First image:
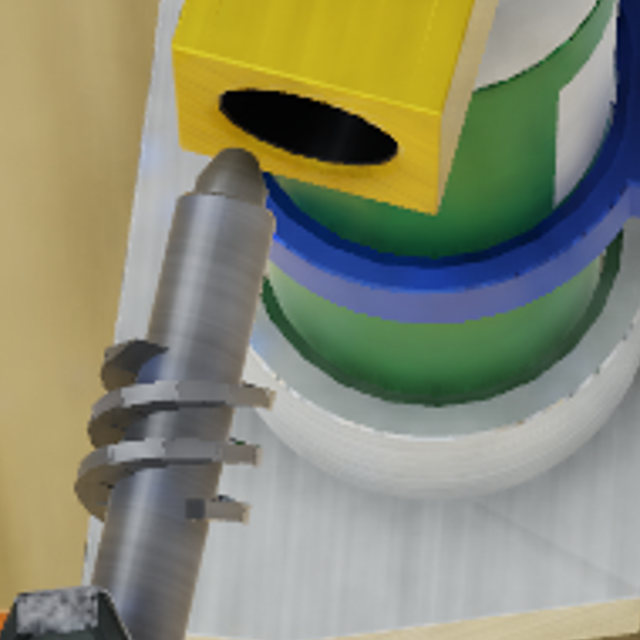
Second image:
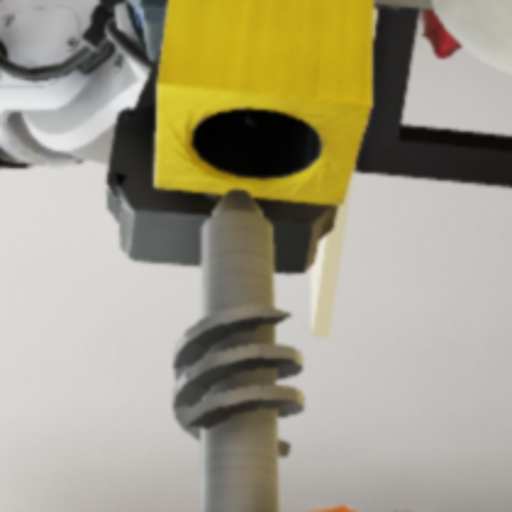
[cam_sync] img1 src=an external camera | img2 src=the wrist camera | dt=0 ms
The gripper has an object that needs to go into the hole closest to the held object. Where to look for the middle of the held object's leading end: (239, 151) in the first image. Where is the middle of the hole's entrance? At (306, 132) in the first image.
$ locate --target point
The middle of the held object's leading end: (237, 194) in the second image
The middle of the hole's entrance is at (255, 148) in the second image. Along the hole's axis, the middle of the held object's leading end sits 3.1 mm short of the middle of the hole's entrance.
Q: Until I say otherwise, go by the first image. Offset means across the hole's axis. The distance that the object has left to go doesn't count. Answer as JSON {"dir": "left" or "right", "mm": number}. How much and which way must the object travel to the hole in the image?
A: {"dir": "right", "mm": 4}
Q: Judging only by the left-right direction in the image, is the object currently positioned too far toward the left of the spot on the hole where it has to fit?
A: Yes
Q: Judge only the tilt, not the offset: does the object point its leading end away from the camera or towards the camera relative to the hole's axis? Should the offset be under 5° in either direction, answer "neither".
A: neither
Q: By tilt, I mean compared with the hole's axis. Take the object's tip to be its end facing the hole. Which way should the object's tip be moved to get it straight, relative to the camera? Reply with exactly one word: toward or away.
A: away
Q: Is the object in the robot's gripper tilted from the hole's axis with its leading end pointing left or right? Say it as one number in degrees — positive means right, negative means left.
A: -4
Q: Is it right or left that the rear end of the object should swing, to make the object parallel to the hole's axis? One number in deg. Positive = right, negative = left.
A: -4
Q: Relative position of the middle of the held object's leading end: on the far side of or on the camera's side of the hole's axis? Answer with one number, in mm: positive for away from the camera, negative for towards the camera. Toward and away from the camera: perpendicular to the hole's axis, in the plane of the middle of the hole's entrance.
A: -1
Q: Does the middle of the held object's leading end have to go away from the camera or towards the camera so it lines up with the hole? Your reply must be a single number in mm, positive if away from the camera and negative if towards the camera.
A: +1
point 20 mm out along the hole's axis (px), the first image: (225, 399)
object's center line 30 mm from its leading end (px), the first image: (145, 572)
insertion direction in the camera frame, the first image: [0.27, -0.91, 0.30]
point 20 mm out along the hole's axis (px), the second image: (244, 334)
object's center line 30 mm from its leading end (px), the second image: (239, 476)
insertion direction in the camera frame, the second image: [0.05, -0.90, 0.43]
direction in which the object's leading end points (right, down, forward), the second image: [-0.01, -0.87, 0.49]
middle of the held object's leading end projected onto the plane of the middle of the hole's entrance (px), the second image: (238, 167)
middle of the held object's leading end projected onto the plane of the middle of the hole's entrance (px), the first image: (252, 110)
